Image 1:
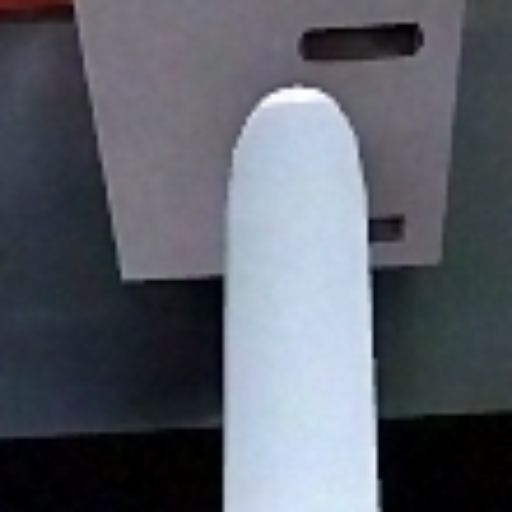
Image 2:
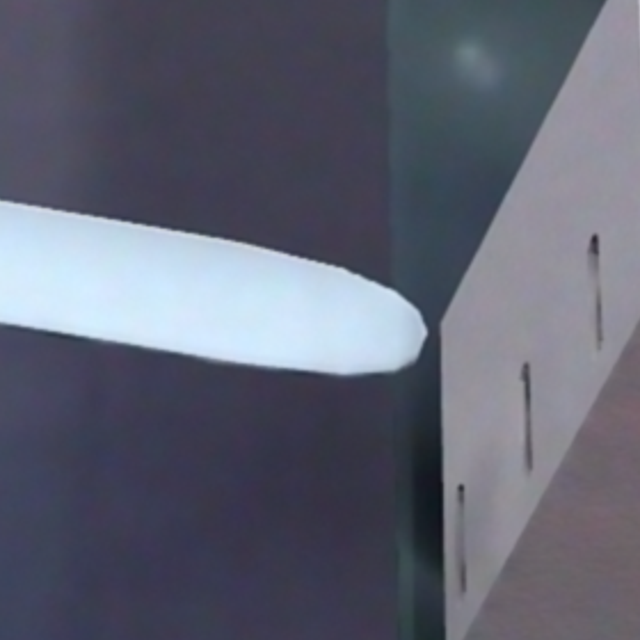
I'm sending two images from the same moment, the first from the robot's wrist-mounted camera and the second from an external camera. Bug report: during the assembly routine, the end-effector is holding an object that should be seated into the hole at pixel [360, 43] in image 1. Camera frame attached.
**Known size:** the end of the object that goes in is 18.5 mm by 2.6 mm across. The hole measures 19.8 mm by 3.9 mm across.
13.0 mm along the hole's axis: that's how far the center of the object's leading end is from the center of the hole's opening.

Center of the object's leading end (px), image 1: x=294, y=97
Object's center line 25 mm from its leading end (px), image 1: x=296, y=215
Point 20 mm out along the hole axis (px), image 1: x=364, y=120
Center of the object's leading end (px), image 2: x=424, y=338
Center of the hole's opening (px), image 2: x=525, y=424
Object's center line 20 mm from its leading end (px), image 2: x=267, y=311
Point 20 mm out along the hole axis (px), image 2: x=371, y=390
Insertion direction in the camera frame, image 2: [0.94, 0.22, 0.27]
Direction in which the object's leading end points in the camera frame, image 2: [0.96, 0.17, 0.22]
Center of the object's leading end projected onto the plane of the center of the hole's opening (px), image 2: x=523, y=360
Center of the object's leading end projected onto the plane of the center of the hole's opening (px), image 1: x=293, y=48

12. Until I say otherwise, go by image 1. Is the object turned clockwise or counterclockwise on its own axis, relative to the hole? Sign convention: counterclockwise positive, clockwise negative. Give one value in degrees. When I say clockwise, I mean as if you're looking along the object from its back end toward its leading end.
1

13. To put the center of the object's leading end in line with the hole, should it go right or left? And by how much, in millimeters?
11 mm right

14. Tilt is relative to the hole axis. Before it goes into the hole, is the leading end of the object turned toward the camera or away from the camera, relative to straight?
toward

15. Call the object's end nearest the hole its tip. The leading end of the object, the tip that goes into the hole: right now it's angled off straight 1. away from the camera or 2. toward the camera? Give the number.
2

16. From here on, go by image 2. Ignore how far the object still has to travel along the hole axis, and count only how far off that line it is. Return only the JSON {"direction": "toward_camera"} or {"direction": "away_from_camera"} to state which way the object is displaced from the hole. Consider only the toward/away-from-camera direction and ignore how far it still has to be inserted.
{"direction": "away_from_camera"}
